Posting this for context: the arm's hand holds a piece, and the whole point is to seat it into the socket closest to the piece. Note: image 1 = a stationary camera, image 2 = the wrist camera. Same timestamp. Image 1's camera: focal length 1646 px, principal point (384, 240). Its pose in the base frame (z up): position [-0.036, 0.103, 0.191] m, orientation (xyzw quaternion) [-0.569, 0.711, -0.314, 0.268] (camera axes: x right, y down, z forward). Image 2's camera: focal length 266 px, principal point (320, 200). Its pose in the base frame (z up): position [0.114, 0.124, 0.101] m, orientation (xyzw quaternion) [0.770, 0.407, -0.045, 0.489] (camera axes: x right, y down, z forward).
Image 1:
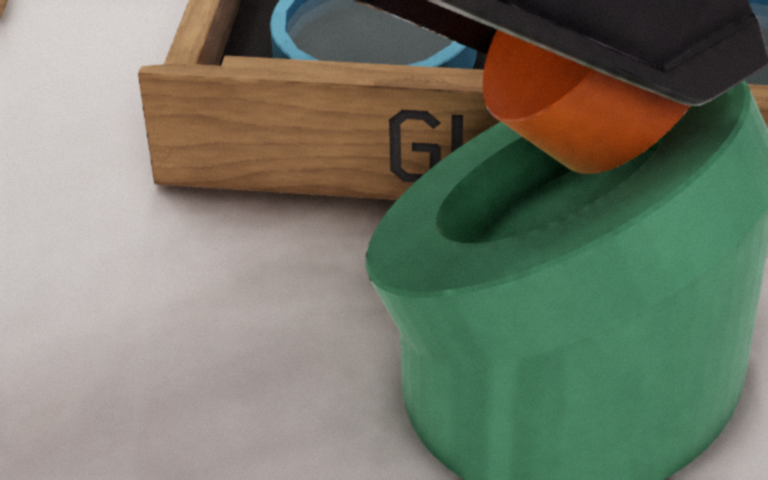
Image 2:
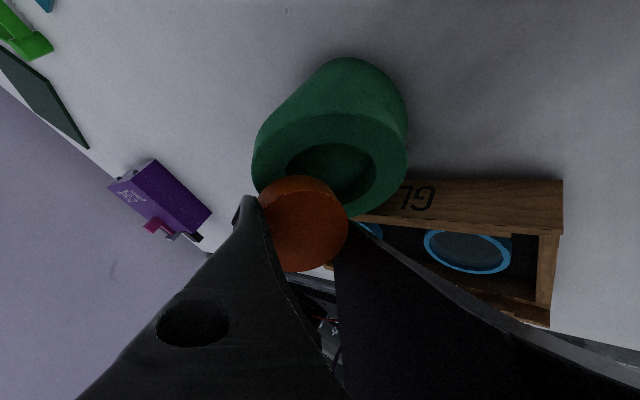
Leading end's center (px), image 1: (641, 67)
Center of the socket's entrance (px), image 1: (549, 170)
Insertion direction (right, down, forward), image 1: [0.46, 0.82, 0.35]
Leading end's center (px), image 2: (296, 214)
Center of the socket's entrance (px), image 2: (330, 179)
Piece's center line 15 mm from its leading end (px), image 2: (302, 234)
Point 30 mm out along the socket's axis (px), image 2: (337, 245)
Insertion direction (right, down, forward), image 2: [-0.06, -0.79, 0.62]
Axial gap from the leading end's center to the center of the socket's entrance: 9 mm
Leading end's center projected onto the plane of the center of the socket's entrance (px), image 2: (296, 198)
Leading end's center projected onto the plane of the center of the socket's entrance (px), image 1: (665, 117)
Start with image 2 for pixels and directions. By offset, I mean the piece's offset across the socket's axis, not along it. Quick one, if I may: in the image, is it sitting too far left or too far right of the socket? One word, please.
left
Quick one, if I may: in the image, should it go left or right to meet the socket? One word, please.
right
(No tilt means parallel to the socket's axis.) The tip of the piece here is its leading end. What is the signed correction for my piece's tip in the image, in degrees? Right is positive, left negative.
11°
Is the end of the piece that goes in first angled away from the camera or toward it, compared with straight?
away
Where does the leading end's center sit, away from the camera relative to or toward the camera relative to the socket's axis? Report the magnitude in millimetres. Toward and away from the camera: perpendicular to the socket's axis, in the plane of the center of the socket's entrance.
Away, 12 mm
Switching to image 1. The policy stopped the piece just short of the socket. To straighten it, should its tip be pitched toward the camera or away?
Its tip should be pitched toward the camera.
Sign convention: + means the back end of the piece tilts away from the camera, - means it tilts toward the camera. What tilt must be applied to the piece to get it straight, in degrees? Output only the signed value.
+12
